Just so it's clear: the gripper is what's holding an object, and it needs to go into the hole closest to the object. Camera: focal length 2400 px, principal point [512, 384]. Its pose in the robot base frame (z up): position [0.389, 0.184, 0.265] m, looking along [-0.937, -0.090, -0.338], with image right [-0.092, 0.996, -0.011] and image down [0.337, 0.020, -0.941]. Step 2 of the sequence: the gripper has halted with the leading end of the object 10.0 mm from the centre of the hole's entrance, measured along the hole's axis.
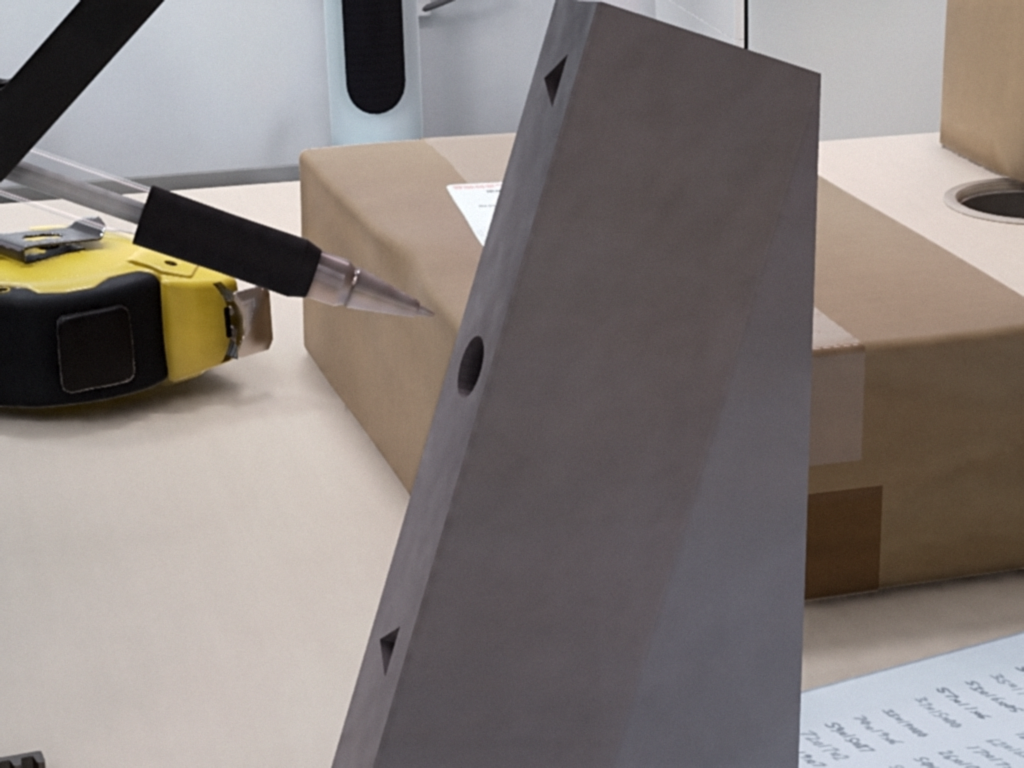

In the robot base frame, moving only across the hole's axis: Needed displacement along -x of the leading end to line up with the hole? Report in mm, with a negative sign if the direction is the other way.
0.1
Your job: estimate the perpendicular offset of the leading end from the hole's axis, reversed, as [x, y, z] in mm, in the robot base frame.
[-0.1, -2.9, -7.1]
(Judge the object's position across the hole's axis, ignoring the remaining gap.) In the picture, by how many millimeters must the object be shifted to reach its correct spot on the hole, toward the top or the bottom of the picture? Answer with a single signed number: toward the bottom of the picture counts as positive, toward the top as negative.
+7.1 mm
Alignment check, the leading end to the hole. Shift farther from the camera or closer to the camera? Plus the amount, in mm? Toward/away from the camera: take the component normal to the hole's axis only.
Farther, 2.8 mm
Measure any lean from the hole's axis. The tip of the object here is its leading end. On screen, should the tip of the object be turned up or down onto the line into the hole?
up
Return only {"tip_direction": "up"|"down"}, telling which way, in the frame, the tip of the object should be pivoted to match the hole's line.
{"tip_direction": "up"}
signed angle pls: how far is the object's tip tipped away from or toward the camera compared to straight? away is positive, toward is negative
-12°
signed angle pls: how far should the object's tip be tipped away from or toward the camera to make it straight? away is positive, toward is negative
+12°
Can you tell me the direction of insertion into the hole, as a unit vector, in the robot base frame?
[-0.34, 0.87, -0.35]
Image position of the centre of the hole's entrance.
[470, 366]
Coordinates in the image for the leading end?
[434, 315]
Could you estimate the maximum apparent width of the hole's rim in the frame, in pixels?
64 px
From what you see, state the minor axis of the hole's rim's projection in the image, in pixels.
22 px
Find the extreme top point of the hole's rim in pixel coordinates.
[478, 335]
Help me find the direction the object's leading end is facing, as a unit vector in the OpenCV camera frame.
[0.94, 0.32, 0.15]
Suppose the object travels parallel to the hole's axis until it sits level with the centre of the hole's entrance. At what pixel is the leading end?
[486, 329]
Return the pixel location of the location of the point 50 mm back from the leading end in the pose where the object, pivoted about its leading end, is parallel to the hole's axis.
[158, 241]
